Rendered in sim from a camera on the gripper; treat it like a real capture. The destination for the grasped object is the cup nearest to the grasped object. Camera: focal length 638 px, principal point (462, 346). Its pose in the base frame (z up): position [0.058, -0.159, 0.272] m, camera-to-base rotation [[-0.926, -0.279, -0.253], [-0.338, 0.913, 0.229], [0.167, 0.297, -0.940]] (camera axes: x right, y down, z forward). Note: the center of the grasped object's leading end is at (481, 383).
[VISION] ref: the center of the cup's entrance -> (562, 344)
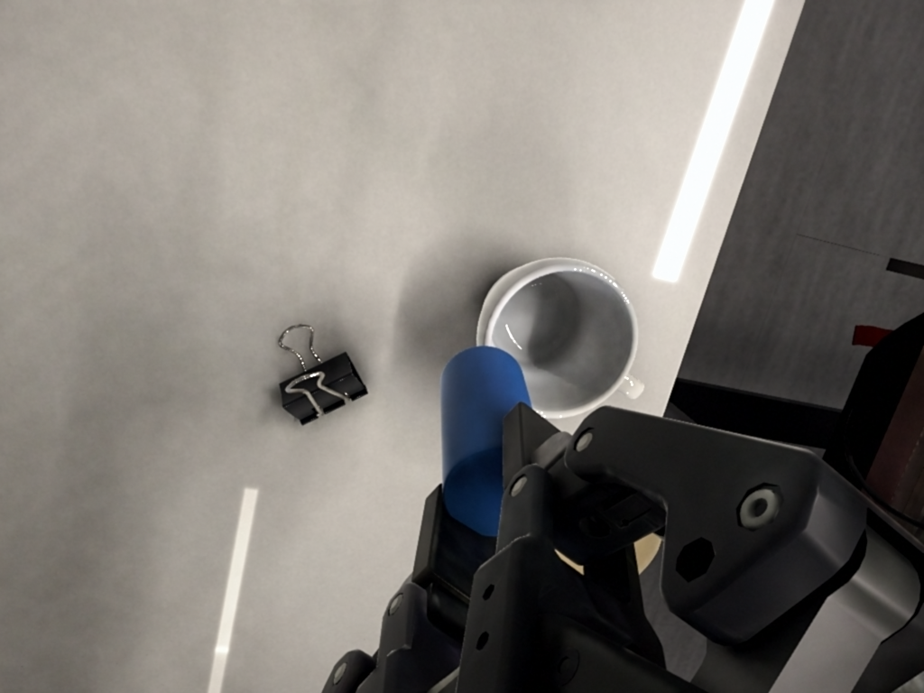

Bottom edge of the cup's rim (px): (558, 412)
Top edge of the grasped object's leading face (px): (482, 345)
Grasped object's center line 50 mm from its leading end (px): (494, 469)
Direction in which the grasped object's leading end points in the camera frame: [-0.04, -0.43, 0.90]
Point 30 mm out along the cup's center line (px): (590, 370)
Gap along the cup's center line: 18 mm
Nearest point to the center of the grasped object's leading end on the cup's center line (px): (578, 359)
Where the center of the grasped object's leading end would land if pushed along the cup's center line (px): (472, 366)
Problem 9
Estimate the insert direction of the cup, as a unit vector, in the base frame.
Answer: [0.00, 0.00, -1.00]
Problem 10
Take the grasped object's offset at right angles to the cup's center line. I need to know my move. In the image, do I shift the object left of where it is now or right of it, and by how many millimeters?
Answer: Right of it, 35 mm
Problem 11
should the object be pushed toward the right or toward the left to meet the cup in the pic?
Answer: toward the right
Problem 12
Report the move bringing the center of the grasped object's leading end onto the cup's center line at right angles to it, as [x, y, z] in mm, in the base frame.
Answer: [-30.3, -18.2, 0.0]
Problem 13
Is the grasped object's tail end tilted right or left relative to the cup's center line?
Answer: Left
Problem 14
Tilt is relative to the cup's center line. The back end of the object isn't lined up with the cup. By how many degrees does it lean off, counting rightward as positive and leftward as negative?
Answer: -7°
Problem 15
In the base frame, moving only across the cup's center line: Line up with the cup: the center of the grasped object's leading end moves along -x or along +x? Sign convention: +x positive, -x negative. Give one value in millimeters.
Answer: -30
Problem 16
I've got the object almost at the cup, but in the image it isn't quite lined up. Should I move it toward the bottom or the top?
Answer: top
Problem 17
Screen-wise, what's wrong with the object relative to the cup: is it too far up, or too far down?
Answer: It's too far down on the screen.
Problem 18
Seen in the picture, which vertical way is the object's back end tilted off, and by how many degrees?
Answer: Down, 8°
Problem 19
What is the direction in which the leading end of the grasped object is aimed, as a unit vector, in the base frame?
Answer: [-0.07, -0.17, -0.98]
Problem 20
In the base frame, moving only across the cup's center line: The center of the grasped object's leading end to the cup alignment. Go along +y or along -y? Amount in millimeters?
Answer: -y, 18 mm
